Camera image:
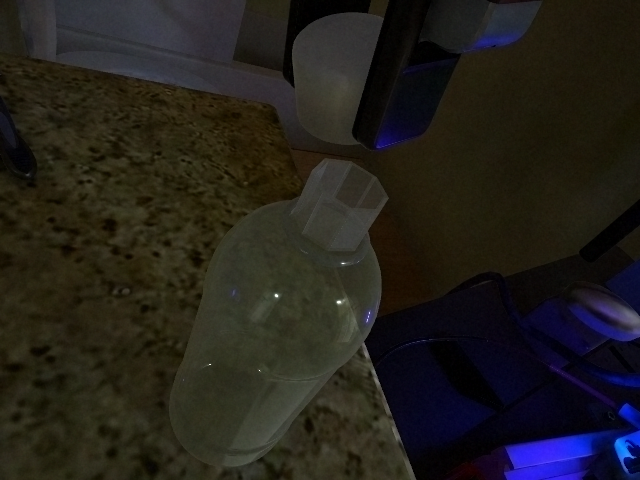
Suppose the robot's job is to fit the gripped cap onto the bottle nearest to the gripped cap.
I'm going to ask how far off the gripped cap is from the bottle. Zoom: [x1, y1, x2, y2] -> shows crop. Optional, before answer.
[190, 0, 490, 300]
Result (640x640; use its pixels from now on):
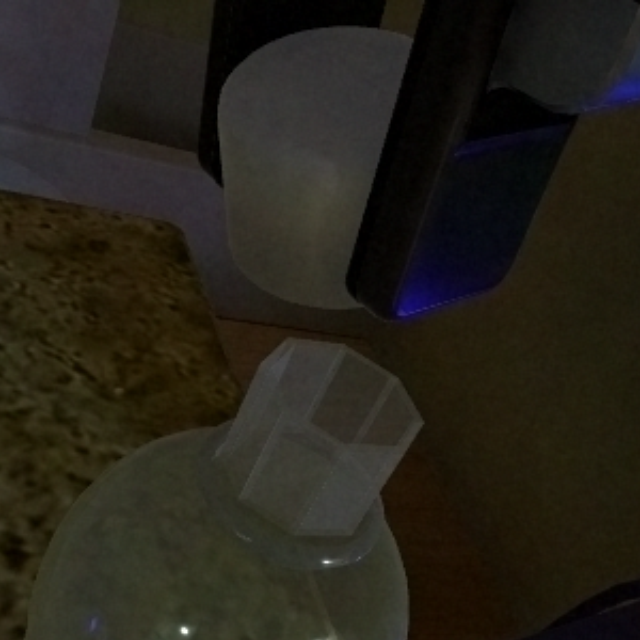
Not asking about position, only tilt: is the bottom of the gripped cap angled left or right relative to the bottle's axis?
Right
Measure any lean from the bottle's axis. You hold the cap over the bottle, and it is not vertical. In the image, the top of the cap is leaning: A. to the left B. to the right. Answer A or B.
A
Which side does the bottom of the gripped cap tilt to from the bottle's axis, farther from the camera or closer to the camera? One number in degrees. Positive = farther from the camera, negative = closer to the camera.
18
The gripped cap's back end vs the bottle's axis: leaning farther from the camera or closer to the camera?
Closer
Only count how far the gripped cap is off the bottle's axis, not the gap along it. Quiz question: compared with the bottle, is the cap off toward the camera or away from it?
Away from it
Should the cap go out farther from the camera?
No
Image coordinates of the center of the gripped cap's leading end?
(339, 232)
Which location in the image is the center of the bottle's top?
(344, 393)
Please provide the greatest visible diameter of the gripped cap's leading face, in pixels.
224 px
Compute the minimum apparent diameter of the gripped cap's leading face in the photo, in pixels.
145 px
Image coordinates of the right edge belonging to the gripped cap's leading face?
(448, 256)
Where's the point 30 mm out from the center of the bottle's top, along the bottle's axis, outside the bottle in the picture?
(463, 180)
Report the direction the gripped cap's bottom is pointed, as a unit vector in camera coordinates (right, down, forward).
[0.05, 0.56, 0.83]
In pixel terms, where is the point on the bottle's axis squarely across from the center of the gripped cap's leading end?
(394, 303)
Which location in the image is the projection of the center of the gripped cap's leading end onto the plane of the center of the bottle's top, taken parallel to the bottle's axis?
(296, 322)
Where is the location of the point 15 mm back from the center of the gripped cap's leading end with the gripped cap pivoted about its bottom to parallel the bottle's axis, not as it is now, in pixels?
(393, 118)
